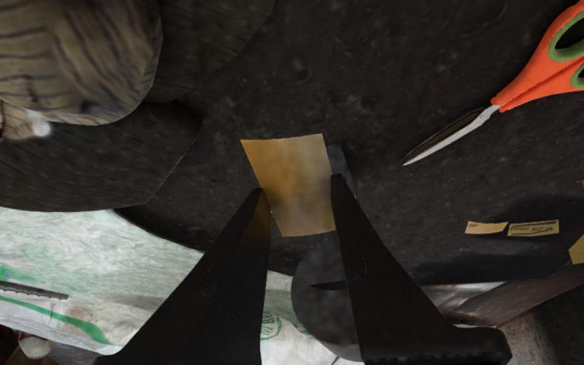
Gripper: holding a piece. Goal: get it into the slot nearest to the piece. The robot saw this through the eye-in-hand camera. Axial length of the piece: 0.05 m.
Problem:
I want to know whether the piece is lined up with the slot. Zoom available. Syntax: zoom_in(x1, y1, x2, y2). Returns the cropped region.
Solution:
zoom_in(200, 100, 440, 340)
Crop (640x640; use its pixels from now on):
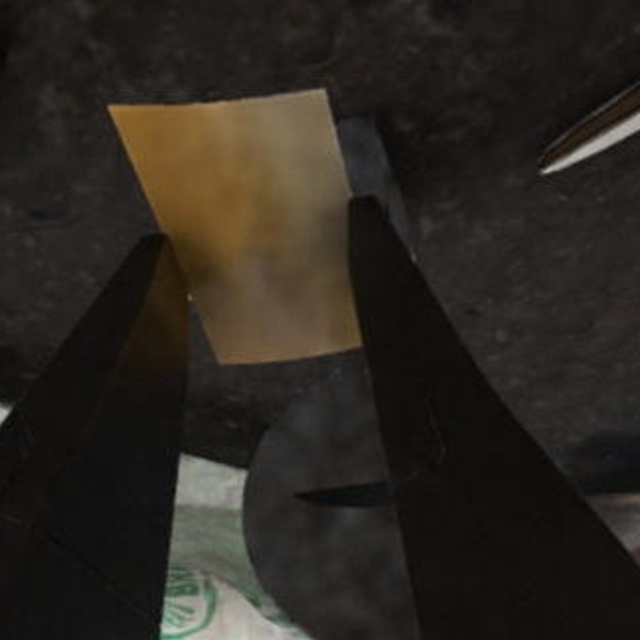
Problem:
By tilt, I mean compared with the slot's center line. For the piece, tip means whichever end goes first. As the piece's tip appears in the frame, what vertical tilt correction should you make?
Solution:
Tip tilted up
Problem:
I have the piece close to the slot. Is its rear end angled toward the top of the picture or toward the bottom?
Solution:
Top
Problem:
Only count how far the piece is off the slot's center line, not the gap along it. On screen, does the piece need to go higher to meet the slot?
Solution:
No
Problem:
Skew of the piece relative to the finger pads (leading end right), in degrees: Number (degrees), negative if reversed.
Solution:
+3
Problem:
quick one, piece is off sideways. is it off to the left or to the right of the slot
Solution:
to the left
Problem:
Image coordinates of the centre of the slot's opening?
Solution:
(383, 493)
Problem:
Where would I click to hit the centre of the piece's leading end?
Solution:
(303, 357)
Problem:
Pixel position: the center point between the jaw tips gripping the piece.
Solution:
(269, 225)
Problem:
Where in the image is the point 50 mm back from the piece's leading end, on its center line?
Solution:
(193, 88)
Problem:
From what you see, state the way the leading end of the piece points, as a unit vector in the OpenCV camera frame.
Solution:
[0.32, 0.78, 0.54]
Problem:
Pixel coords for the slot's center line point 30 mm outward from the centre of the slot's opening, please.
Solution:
(336, 419)
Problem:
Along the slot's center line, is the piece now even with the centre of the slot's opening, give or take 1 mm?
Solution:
no
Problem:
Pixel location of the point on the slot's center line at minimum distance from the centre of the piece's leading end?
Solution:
(351, 443)
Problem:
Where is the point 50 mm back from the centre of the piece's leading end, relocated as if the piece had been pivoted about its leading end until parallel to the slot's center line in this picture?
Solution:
(185, 167)
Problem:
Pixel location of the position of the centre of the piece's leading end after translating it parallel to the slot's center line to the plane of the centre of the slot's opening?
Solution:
(337, 412)
